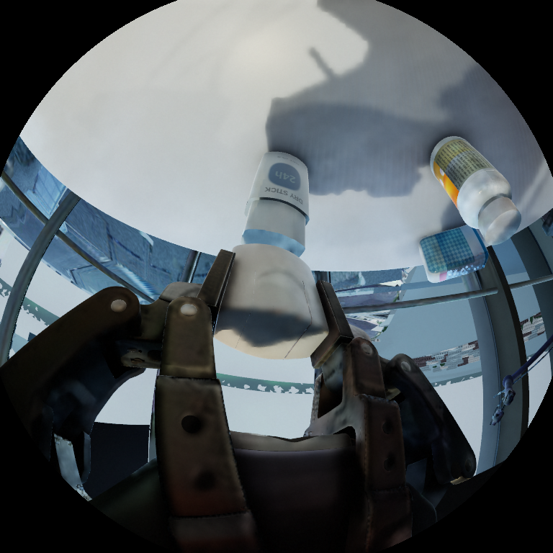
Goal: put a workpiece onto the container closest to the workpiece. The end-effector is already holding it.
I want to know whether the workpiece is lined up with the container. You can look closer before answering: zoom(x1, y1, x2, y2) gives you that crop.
zoom(140, 190, 360, 410)
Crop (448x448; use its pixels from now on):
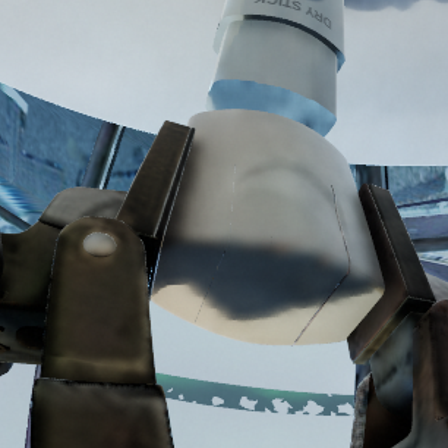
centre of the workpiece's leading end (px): [263, 164]
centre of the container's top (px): [270, 114]
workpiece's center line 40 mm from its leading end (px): [263, 281]
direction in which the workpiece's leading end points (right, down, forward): [-0.03, -0.57, 0.82]
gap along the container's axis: 20.9 mm
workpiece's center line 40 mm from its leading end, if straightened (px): [243, 315]
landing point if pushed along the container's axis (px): [271, 103]
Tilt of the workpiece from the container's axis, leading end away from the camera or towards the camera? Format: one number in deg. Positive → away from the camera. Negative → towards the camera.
26
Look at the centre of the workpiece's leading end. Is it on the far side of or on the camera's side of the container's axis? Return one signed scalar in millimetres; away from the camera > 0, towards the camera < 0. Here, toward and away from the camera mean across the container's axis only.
-5.0
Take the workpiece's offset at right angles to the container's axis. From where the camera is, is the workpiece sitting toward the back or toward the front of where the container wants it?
front
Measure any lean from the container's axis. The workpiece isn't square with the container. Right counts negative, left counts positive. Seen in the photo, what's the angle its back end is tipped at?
-4°
